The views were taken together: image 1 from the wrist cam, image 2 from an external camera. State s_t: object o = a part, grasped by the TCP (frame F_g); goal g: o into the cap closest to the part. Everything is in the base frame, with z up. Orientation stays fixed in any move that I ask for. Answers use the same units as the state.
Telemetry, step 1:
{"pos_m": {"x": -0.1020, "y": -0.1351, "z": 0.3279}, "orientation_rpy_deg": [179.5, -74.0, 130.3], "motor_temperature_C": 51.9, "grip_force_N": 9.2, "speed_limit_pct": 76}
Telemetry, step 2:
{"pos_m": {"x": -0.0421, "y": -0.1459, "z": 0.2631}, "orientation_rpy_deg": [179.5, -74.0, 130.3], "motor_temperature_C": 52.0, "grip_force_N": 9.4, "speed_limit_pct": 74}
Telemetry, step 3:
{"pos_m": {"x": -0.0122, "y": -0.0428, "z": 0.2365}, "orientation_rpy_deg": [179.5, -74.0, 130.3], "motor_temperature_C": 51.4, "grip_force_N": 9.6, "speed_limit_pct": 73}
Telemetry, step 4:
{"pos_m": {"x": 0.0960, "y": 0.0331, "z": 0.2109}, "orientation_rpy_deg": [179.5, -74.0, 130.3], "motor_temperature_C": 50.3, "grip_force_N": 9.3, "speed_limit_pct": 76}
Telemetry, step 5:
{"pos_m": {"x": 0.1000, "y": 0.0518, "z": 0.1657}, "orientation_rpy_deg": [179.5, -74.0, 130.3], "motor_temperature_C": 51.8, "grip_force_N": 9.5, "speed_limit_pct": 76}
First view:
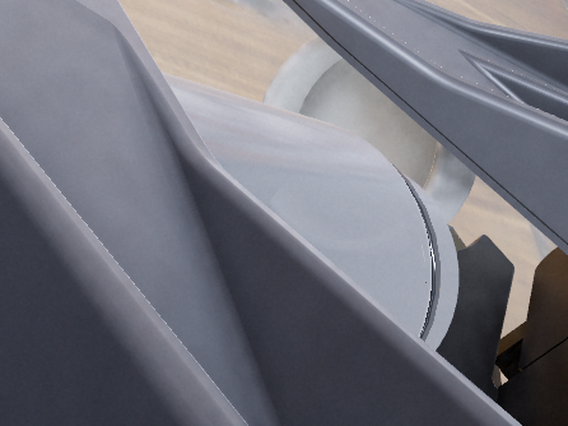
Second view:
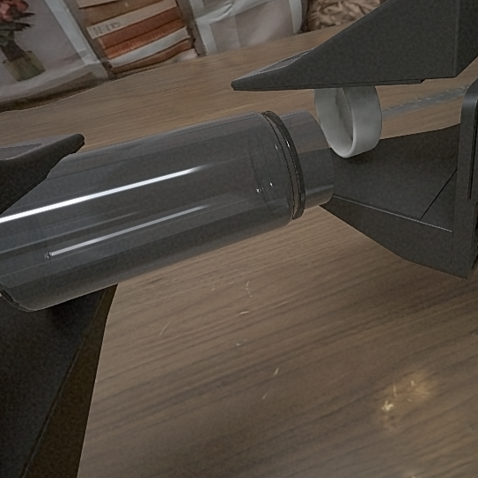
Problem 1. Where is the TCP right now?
{"x": 0.1000, "y": 0.0518, "z": 0.1657}

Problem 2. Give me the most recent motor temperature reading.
51.8 C
